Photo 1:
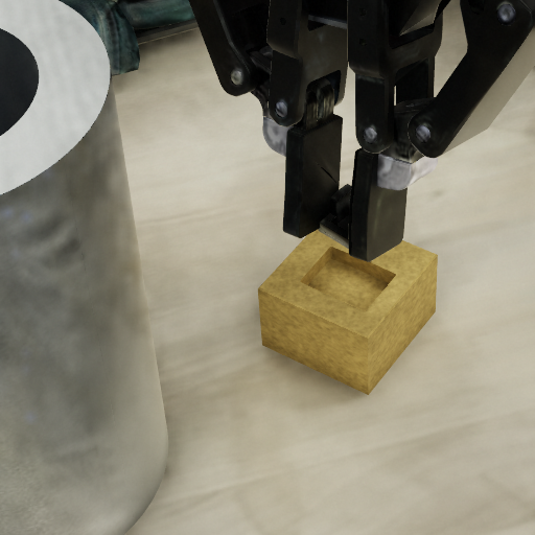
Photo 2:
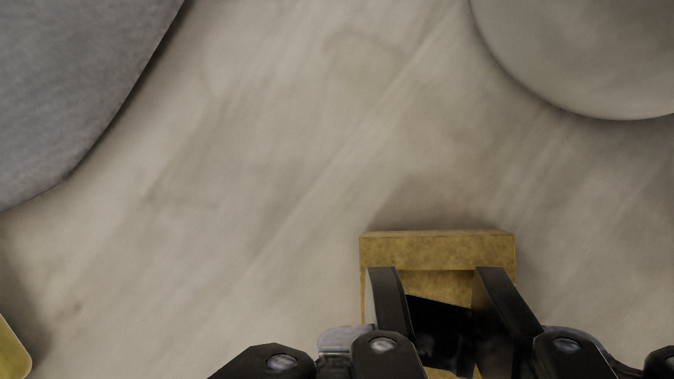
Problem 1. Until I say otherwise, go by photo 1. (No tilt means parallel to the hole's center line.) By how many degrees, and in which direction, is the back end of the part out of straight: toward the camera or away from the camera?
3°, away from the camera
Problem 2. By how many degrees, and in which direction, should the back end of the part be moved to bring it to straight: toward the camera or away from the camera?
3°, toward the camera
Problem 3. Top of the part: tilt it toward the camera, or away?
Toward
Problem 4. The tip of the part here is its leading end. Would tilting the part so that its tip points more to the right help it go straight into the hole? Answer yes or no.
no
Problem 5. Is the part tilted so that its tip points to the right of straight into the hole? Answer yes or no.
yes
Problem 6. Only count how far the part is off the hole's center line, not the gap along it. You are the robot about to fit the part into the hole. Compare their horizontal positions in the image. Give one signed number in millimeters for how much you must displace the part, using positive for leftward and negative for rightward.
+4.0 mm
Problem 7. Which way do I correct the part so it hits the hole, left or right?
left
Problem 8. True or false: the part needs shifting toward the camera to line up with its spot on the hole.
True
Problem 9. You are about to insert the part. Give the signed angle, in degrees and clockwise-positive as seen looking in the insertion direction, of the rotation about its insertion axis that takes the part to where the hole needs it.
-13°
